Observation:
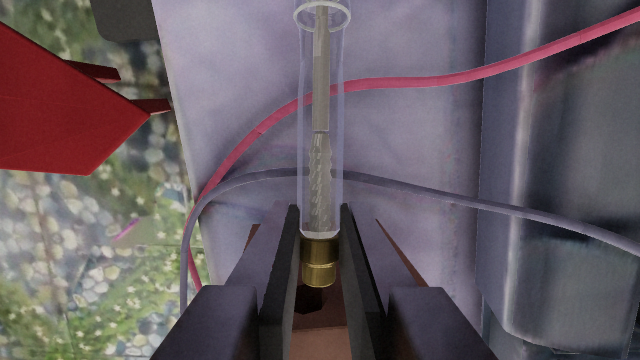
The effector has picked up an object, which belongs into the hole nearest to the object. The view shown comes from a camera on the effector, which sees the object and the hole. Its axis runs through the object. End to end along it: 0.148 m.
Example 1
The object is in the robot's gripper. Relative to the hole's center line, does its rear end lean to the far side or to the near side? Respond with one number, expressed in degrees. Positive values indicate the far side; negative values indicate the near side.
10.5

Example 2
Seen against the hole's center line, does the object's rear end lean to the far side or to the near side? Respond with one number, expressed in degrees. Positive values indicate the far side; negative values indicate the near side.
10.5

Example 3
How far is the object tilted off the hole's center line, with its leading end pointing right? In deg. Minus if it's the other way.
-1.3

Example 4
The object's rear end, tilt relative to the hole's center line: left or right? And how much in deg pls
right, 1.3 deg

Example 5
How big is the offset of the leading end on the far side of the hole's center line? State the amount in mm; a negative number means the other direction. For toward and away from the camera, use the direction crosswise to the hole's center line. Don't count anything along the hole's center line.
-5

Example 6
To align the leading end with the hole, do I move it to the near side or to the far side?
far side

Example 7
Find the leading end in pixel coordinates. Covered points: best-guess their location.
(318, 282)

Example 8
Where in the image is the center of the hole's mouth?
(305, 297)

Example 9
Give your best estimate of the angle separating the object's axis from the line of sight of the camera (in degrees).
65.2 deg

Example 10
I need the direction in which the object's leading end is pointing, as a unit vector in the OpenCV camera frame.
[-0.01, 1.00, 0.07]

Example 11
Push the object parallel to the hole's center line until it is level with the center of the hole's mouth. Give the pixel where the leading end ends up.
(318, 308)
